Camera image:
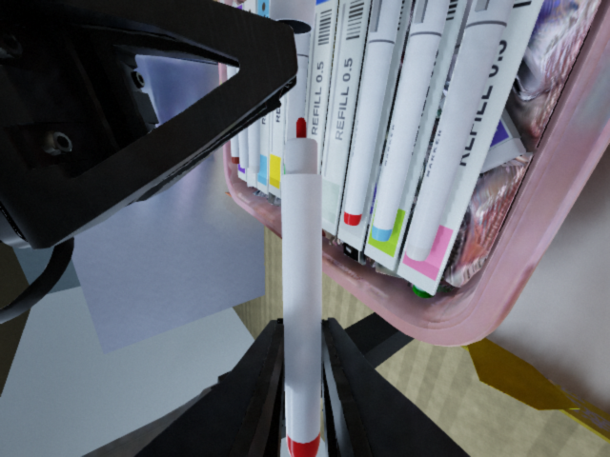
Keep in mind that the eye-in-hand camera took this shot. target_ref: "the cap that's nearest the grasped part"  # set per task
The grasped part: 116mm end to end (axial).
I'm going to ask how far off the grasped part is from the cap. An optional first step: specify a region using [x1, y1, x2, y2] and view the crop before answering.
[130, 0, 420, 290]
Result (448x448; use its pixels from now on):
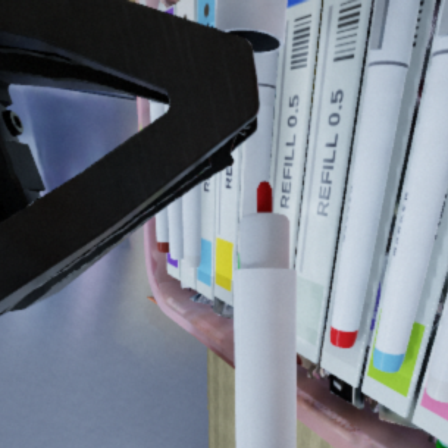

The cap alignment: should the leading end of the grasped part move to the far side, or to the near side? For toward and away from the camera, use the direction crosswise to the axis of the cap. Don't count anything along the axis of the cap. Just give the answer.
far side

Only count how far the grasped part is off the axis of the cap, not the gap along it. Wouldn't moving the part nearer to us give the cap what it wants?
No

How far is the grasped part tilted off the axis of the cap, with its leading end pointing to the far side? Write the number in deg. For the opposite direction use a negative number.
+15

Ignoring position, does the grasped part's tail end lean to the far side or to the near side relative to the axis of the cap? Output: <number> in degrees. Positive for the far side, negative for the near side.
-15

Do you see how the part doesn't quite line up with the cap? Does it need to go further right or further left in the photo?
It needs to go further left.

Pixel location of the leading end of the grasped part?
(264, 181)

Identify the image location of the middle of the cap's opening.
(249, 42)

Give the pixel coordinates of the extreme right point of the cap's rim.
(280, 44)

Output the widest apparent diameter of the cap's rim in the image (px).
61

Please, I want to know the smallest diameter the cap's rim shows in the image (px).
22

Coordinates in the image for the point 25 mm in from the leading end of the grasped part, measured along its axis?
(265, 304)

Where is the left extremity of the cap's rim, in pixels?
(219, 39)

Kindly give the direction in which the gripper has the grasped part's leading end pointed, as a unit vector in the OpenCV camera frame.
[0.00, -0.99, -0.12]

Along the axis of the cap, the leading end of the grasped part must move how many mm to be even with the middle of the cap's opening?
24.1 mm

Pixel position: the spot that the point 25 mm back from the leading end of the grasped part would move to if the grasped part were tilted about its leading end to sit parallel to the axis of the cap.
(258, 301)

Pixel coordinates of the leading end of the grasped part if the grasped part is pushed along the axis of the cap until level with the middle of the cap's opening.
(271, 36)

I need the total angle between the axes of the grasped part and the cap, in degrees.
15
